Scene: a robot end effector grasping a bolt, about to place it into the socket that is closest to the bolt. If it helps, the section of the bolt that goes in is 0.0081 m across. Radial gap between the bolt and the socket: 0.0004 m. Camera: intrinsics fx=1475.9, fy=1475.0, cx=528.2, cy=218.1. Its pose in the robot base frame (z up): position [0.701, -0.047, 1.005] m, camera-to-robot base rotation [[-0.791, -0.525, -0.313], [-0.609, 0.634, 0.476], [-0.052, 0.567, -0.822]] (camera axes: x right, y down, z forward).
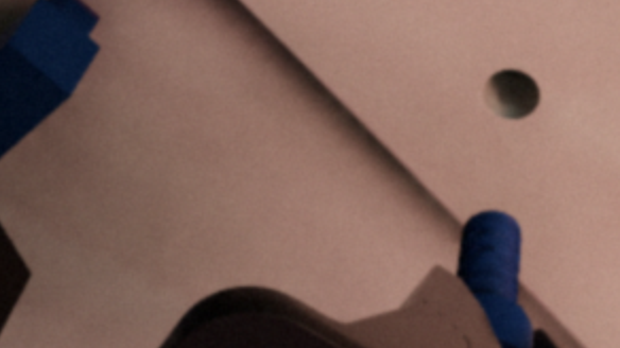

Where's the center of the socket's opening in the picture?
(510, 95)
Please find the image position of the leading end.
(491, 234)
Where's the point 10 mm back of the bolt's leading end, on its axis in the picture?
(487, 279)
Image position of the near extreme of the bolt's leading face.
(494, 209)
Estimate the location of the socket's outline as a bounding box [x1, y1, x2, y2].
[483, 70, 538, 119]
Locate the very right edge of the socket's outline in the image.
(539, 98)
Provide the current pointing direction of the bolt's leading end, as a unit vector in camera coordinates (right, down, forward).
[0.04, -0.58, 0.81]
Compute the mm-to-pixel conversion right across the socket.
6.2
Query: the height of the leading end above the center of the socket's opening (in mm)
42.4
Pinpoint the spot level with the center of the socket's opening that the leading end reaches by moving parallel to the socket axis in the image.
(511, 81)
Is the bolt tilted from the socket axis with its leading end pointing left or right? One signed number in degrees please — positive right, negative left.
-1
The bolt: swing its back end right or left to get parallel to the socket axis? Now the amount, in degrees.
1 degree left
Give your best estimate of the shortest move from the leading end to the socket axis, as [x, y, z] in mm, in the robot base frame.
[-1.5, 2.0, 0.0]
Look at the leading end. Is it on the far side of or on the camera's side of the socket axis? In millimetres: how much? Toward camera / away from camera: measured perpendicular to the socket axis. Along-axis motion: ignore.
2.5 mm to the camera's side
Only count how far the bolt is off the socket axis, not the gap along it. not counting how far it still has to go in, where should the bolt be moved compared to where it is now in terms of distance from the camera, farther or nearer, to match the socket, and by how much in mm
farther, 2.5 mm
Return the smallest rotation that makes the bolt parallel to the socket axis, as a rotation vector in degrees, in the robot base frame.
[0, 1, 0]
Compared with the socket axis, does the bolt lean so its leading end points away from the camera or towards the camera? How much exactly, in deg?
1 degree towards
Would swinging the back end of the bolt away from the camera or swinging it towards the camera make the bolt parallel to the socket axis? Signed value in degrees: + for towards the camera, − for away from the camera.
1
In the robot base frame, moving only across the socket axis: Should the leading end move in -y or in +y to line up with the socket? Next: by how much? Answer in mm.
2.0 mm +y
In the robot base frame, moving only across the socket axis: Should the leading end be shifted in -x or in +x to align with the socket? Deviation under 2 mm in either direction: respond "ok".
ok
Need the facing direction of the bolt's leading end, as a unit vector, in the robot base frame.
[0.02, 0.00, -1.00]
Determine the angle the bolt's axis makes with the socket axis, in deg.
1
